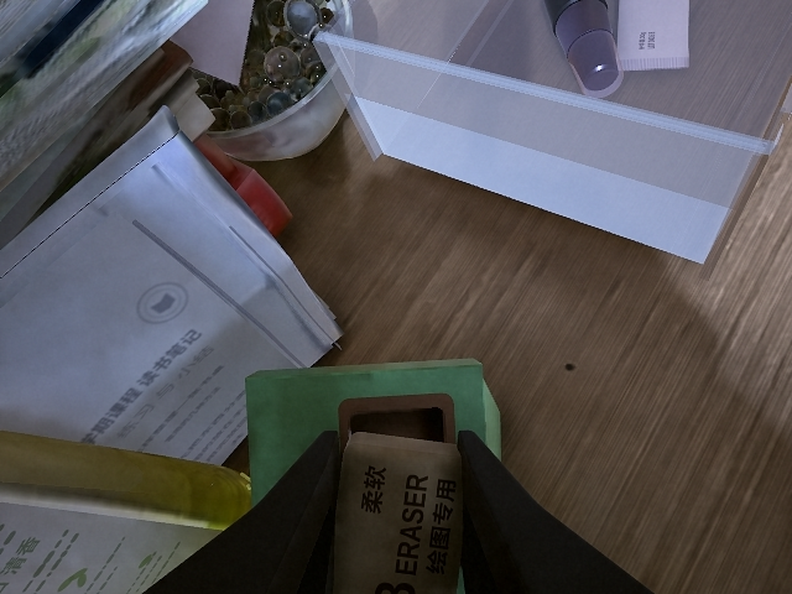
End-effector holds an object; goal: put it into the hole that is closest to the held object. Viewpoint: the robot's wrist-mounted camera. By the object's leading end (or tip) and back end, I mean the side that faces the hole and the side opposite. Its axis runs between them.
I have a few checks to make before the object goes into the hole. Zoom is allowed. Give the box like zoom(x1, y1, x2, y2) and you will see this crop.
zoom(240, 274, 560, 594)
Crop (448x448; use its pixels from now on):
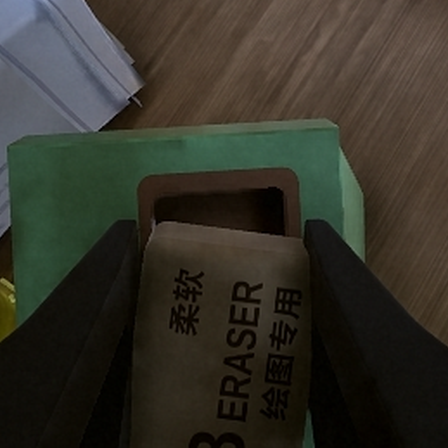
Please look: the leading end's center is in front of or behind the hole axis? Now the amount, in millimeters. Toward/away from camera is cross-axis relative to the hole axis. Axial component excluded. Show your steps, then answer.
Leading end at (218, 355), hole at (224, 295)
Gap along the axis ≈ 28.5 mm
Pushed straight in, it lands at (215, 293)
Its miss has a component of 2.9 px toward the viewer
Scale that way ≈ 5.31 px/mm
Offset = 2.9 / 5.31 = 0.5 mm
So: In front, 0.5 mm
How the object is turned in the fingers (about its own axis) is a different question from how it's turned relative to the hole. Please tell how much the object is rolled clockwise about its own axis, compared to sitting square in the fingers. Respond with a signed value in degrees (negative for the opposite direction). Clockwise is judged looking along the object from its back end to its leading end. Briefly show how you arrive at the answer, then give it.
Across its leading end, its midline runs from (138, 344) to (299, 365)
Square in the fingers, that would run from (137, 355) to (300, 354)
So it's rolled about 8° clockwise
So: 8
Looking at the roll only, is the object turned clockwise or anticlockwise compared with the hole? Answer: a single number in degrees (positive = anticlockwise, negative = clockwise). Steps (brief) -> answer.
Across its leading end, its midline runs from (138, 344) to (299, 365)
Matched to the hole, that would run from (137, 359) to (299, 350)
So it's rolled about 10° clockwise
So: -10
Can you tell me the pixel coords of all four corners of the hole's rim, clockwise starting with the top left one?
(150, 194), (286, 186), (298, 396), (161, 405)
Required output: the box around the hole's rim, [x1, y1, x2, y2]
[150, 186, 298, 405]
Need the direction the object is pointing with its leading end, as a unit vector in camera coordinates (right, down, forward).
[0.01, 0.04, 1.00]
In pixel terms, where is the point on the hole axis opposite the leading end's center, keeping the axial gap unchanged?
(229, 357)
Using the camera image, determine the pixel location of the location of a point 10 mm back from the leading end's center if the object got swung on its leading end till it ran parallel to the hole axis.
(220, 384)
